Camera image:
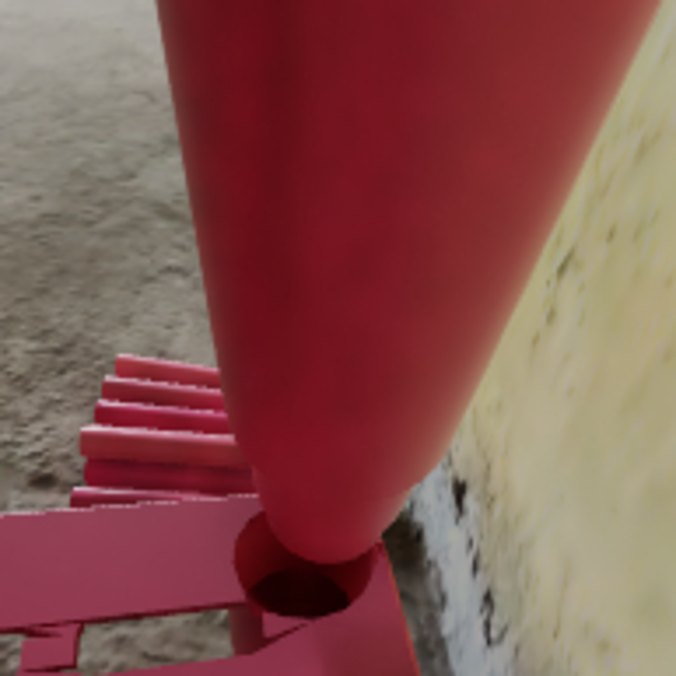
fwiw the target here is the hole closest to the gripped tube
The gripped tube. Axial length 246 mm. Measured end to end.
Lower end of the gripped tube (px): x=327, y=506
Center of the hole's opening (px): x=304, y=556
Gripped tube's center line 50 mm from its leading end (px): x=377, y=150
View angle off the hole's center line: 32°
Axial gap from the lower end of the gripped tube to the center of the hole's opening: 7.2 mm
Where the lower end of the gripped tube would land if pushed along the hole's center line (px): x=323, y=533
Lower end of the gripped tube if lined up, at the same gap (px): x=307, y=529
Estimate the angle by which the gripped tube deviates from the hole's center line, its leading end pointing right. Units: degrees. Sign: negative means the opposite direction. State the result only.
1
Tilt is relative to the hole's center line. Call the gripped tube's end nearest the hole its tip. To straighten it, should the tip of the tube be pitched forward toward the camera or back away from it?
The tip should be pitched forward toward the camera.
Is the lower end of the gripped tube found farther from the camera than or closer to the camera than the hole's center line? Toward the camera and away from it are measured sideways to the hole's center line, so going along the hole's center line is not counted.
Farther
